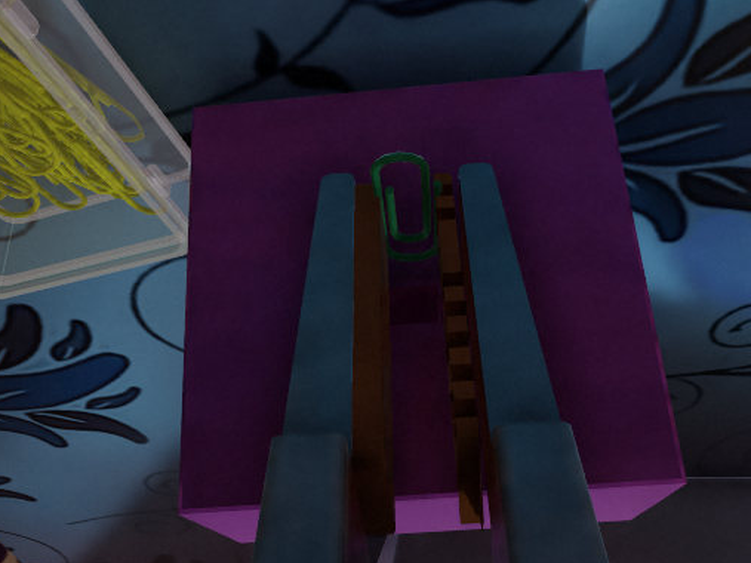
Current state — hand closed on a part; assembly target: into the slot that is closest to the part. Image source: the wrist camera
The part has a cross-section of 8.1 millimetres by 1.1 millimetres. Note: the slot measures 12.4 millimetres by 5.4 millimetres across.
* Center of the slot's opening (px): [397, 306]
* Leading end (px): [412, 259]
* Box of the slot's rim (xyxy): [351, 284, 444, 328]
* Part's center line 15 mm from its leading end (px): [409, 211]
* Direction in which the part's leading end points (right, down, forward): [0.09, 0.44, 0.89]
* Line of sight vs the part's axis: 23.1 degrees
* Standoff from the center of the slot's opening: 1.4 mm
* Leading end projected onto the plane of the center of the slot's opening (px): [413, 262]
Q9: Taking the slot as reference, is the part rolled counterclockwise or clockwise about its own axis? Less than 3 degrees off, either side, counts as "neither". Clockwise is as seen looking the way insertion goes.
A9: neither
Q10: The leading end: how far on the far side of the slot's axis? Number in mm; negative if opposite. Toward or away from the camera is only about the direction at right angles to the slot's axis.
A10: +6.1
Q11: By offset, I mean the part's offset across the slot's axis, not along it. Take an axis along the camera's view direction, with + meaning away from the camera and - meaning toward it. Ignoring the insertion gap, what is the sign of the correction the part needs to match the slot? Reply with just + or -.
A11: -
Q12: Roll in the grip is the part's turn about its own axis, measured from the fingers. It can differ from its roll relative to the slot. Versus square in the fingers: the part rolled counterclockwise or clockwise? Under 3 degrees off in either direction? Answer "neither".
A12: neither
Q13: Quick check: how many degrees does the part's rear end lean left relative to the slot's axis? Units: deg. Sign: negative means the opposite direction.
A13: -0.6
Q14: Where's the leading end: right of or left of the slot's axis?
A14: Right
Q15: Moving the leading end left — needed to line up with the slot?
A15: Yes
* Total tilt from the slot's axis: 0.9 degrees
